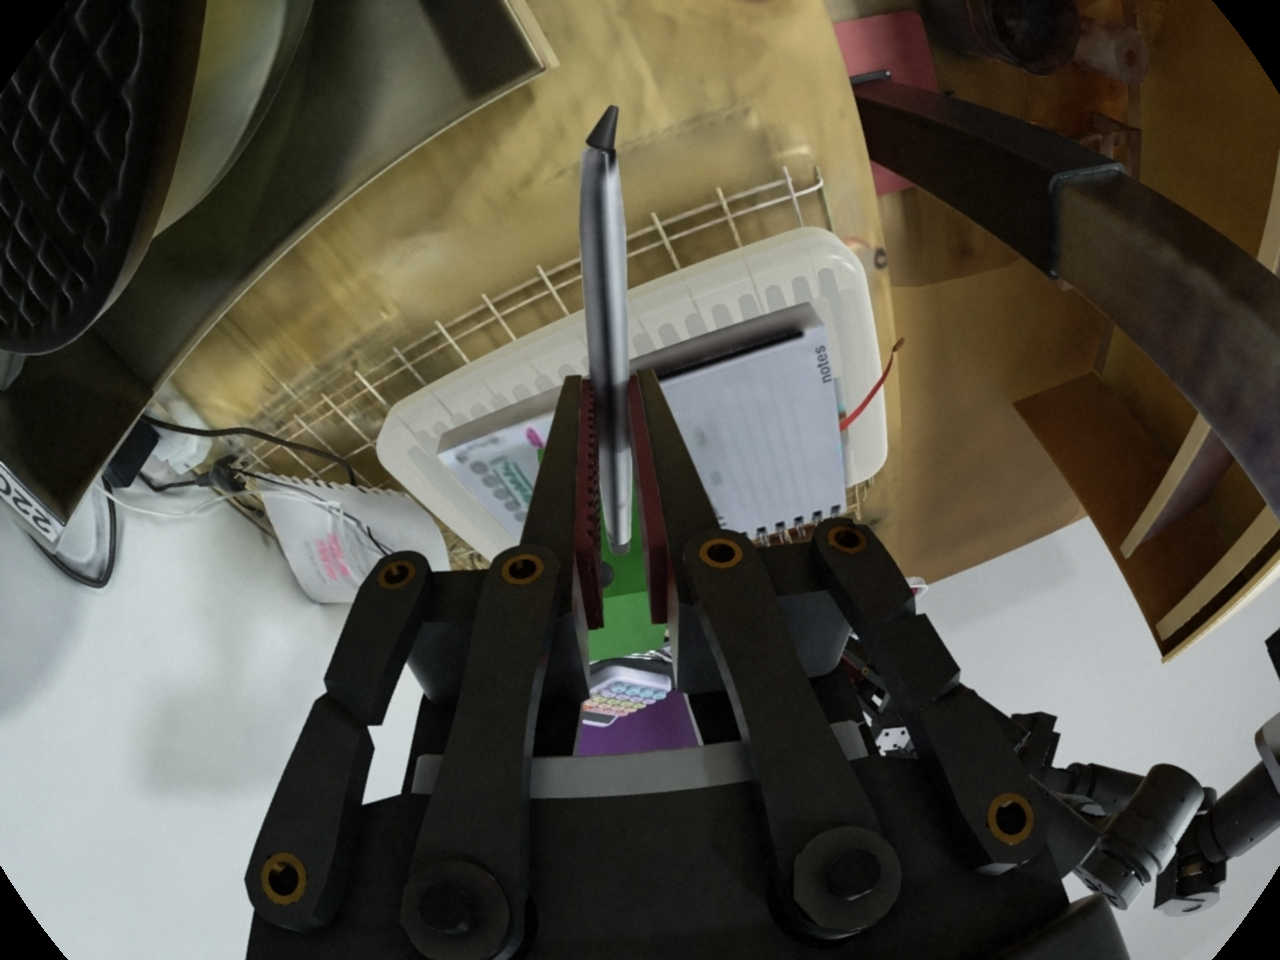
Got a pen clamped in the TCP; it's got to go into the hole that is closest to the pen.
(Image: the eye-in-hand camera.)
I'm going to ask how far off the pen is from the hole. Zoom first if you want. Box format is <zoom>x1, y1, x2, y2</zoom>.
<zoom>520, 480, 680, 640</zoom>
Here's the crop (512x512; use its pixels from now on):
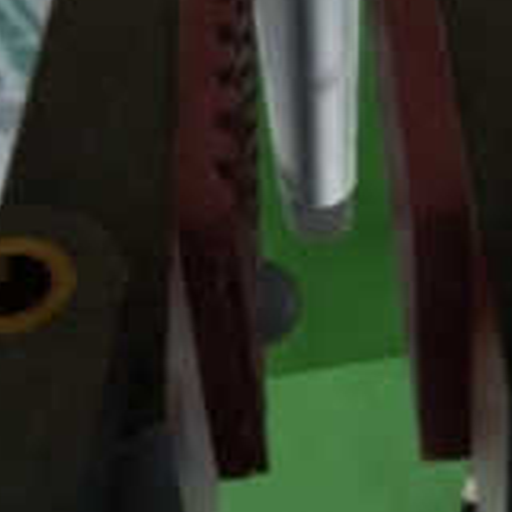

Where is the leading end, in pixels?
[319, 219]

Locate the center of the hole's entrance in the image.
[244, 302]

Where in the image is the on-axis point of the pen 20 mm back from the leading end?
[311, 104]

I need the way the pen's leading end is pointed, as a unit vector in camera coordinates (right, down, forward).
[0.01, 0.71, 0.71]

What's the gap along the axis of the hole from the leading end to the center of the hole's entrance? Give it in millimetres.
24.1 mm

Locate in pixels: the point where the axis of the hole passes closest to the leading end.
[241, 191]

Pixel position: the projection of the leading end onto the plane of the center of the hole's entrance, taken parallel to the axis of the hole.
[315, 328]

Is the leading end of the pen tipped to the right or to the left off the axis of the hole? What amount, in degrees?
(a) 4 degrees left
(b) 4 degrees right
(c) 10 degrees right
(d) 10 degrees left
b

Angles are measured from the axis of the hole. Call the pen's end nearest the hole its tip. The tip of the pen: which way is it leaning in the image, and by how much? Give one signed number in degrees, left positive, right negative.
-4°

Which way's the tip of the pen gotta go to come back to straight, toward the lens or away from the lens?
Away

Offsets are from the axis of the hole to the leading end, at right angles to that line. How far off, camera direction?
3.9 mm too close to the camera.

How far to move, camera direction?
3.9 mm away from the camera.
